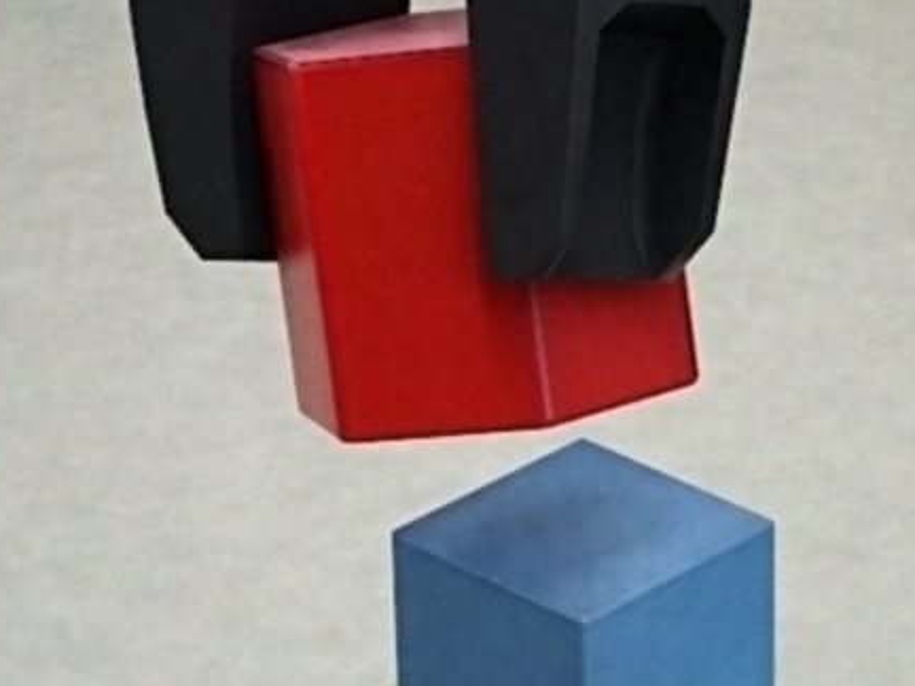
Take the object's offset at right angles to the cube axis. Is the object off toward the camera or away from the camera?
toward the camera
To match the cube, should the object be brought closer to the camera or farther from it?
Farther
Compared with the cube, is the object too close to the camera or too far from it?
Too close
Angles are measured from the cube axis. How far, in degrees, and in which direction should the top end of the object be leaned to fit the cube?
6° to the right
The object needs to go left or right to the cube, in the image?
Right
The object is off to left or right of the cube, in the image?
Left
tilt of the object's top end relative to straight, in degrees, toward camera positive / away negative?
-17°
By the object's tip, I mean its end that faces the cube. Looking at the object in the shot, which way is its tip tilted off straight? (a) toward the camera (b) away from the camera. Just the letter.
a
